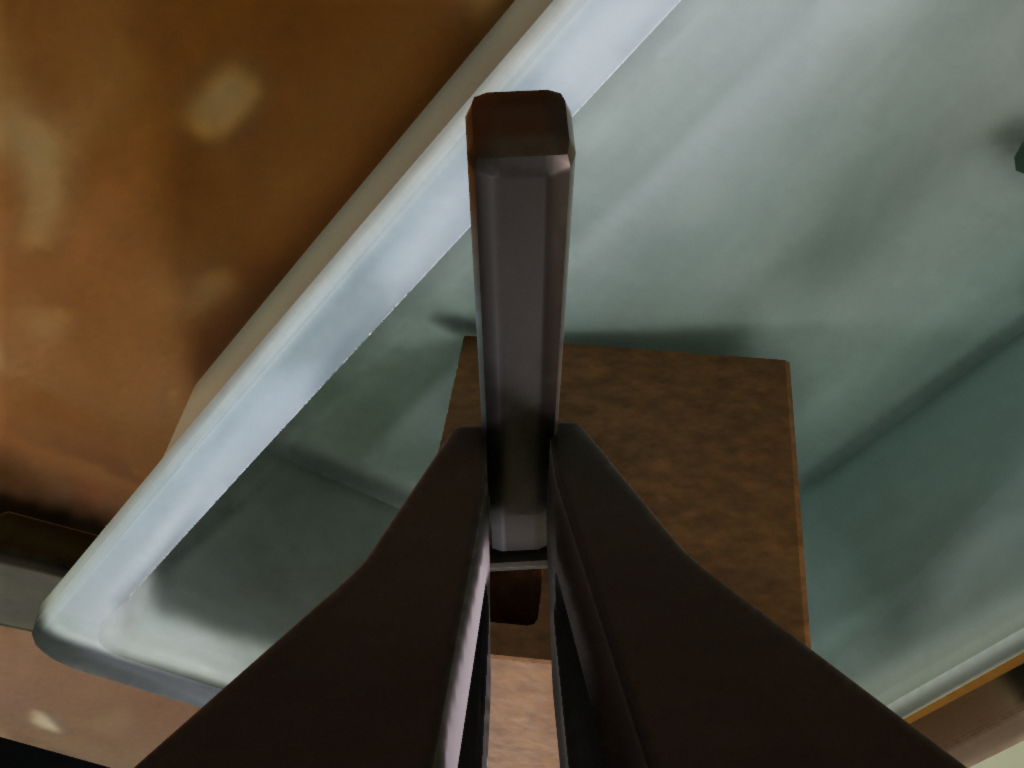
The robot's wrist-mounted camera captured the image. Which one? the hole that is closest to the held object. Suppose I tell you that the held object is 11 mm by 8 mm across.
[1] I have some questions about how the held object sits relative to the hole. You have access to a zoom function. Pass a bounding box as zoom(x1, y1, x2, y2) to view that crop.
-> zoom(210, 158, 820, 768)
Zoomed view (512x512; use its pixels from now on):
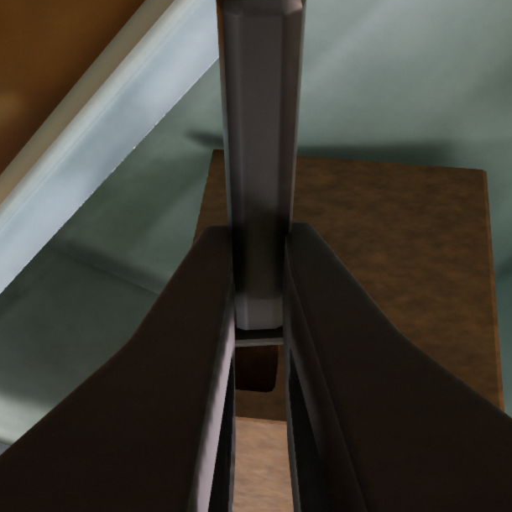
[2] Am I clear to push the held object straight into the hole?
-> No. Swing the held object's tail end 16° to the far side, pivoting on its leading end. Roll it 10° clockwise, as seen from its tail end. Move the held object 1.8 mm left and 3.5 mm to the far side. Then guide it straight in.
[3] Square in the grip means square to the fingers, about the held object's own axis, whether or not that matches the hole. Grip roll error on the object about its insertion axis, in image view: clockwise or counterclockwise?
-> counterclockwise
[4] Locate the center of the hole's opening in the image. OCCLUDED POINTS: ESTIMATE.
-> [236, 362]
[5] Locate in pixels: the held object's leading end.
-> [248, 321]
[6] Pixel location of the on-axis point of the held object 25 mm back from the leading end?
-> [246, 236]
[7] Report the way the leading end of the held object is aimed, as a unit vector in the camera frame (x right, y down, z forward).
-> [0.00, 0.50, 0.86]
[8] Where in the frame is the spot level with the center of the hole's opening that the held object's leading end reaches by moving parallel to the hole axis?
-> [249, 382]
